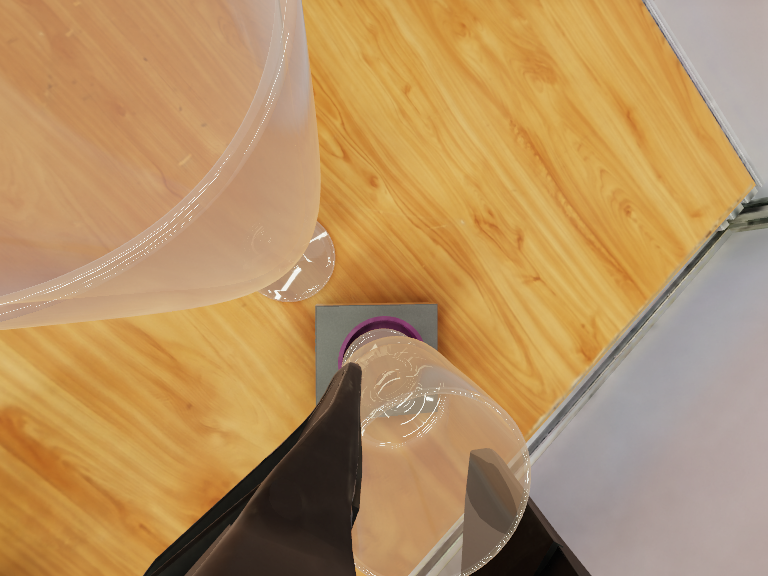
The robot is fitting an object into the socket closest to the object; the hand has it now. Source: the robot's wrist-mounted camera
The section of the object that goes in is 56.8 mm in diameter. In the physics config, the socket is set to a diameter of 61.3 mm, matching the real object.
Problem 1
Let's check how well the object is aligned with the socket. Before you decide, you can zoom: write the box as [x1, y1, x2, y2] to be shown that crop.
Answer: [240, 290, 490, 540]
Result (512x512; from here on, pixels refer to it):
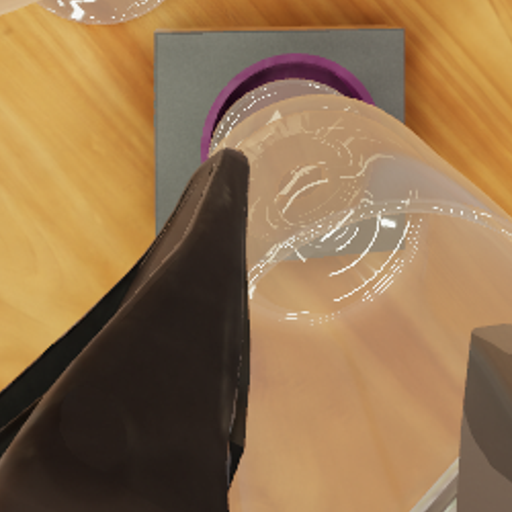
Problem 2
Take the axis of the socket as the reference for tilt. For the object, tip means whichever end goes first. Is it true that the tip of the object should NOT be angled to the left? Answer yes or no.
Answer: no
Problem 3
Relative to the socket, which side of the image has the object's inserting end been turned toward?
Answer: Right
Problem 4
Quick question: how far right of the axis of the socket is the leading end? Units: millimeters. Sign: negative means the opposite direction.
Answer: -3.5
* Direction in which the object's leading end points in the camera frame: [-0.15, -0.07, 0.99]
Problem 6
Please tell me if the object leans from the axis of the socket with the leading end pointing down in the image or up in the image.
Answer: Up
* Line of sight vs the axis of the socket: 18.1°
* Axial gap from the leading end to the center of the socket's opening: 11.6 mm
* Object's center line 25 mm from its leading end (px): (303, 187)
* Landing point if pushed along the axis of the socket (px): (285, 150)
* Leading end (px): (291, 159)
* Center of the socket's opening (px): (294, 146)
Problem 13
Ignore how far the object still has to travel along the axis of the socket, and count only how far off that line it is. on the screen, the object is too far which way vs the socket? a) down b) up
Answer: a
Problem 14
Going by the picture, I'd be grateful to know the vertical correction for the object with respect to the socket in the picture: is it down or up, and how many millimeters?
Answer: Up, 1.3 mm
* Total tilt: 4.3°
